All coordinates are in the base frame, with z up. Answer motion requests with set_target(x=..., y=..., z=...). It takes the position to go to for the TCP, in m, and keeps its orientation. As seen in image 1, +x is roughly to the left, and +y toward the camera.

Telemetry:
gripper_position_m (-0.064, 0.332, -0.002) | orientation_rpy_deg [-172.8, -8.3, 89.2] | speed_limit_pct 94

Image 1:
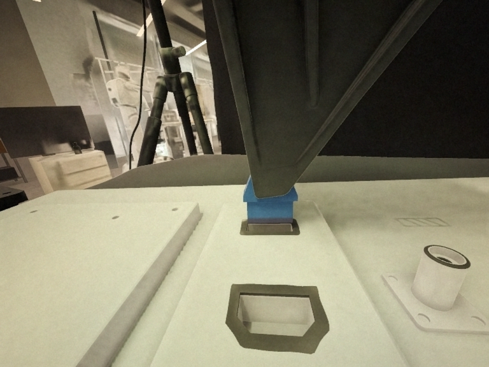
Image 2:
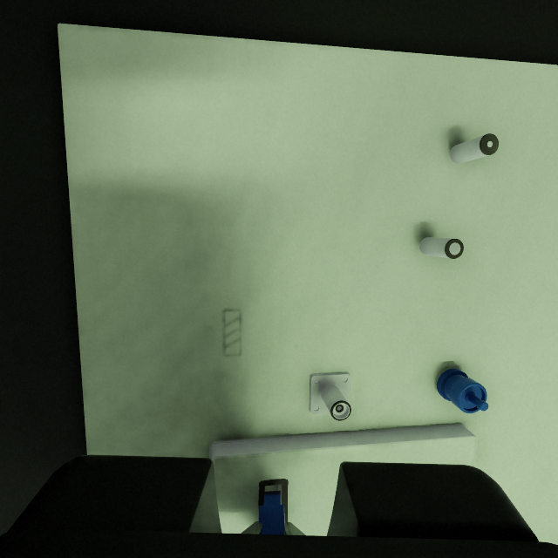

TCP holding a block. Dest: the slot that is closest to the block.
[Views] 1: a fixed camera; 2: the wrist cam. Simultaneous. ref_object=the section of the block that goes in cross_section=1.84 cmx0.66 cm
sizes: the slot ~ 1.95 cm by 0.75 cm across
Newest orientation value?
[-172.8, -8.3, 89.2]

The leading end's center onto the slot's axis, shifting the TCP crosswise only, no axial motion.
set_target(x=-0.064, y=0.332, z=-0.002)
